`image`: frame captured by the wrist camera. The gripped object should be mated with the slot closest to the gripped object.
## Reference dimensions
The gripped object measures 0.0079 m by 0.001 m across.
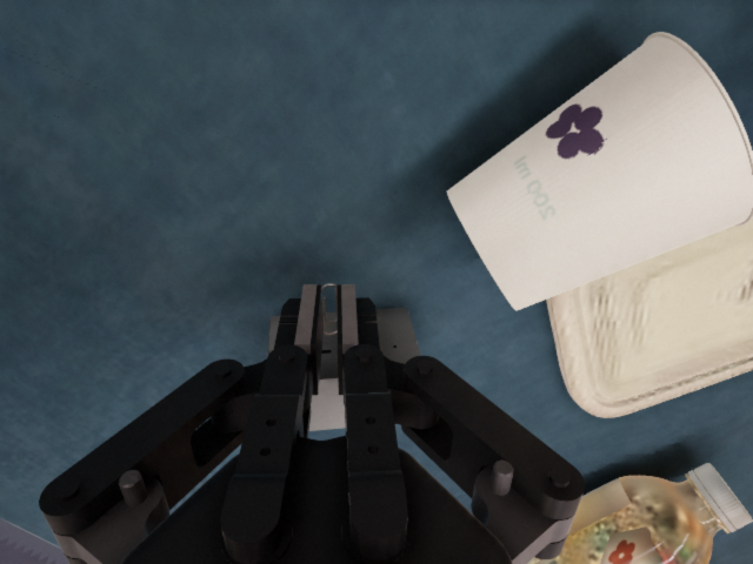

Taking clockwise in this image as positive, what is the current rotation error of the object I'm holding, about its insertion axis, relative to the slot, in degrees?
-11°
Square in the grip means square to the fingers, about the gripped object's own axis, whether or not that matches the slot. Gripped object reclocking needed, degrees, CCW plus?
-16°
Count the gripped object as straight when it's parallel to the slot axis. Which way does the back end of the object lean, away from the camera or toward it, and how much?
Toward the camera, 11 degrees.
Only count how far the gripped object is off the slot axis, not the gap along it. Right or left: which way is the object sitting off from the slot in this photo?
right
